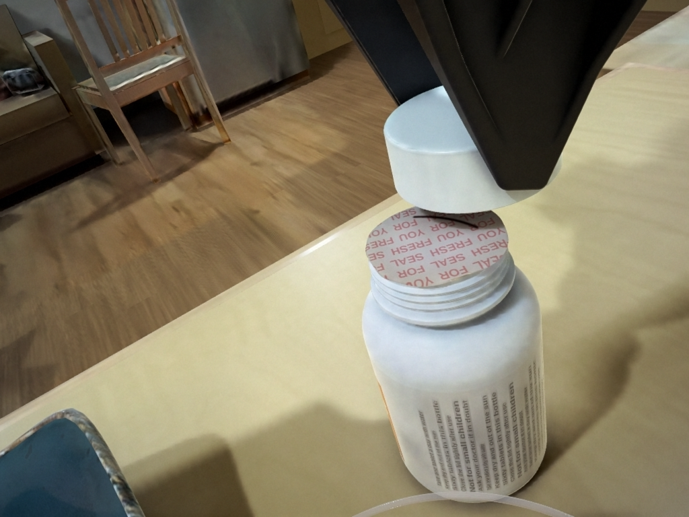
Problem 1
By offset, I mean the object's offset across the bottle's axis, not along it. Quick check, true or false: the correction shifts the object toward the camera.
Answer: True
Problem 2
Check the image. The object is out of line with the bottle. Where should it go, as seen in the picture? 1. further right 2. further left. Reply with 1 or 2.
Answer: 2
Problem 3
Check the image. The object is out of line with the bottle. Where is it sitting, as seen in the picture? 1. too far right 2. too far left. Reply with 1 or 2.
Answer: 1
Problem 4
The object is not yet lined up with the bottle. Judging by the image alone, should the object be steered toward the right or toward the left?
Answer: Toward the left
